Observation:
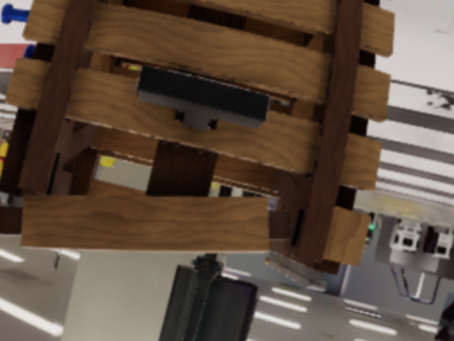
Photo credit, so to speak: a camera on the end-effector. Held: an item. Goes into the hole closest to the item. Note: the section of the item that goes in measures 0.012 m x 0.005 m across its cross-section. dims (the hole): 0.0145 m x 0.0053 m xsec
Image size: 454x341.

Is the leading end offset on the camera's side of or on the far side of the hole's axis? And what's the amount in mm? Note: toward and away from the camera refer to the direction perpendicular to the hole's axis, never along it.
Hard to tell from this view: probably between 7.0 mm to the camera's side and 3.0 mm to the far side. A closer look or another angle would help.
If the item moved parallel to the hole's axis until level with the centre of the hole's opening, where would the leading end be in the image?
(297, 227)
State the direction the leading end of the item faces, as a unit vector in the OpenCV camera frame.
[0.99, 0.01, -0.11]
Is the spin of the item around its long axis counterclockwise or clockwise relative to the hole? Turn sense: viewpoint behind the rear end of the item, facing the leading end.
Counterclockwise
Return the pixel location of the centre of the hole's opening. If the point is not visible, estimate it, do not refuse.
(297, 227)
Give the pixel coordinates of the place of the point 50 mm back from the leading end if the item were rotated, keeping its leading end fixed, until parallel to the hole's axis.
(173, 196)
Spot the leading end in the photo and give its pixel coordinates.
(289, 225)
